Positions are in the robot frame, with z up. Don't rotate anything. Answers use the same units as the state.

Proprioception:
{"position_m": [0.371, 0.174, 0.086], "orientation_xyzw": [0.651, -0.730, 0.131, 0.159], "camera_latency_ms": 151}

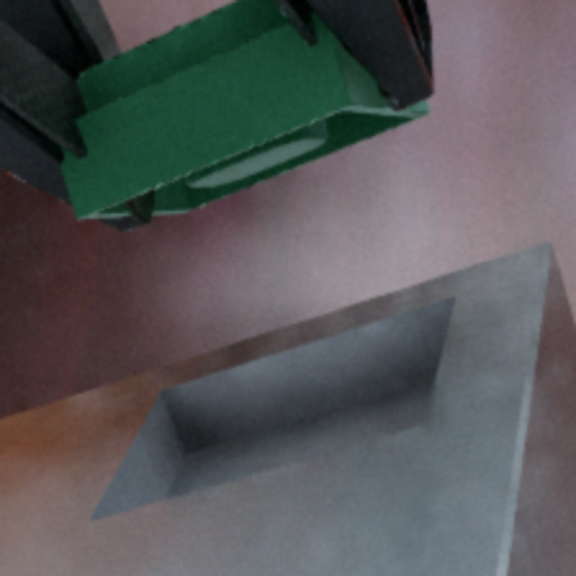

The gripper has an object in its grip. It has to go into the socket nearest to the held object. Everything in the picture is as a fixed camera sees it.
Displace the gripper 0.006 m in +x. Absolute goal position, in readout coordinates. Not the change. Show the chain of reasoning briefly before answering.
Now at [0.371, 0.174, 0.086]
Move by [0.006, 0.000, 0.000]
x: 0.371 + 0.006 = 0.377
y: 0.174 + 0.000 = 0.174
z: 0.086 + 0.000 = 0.086
Answer: [0.377, 0.174, 0.086]
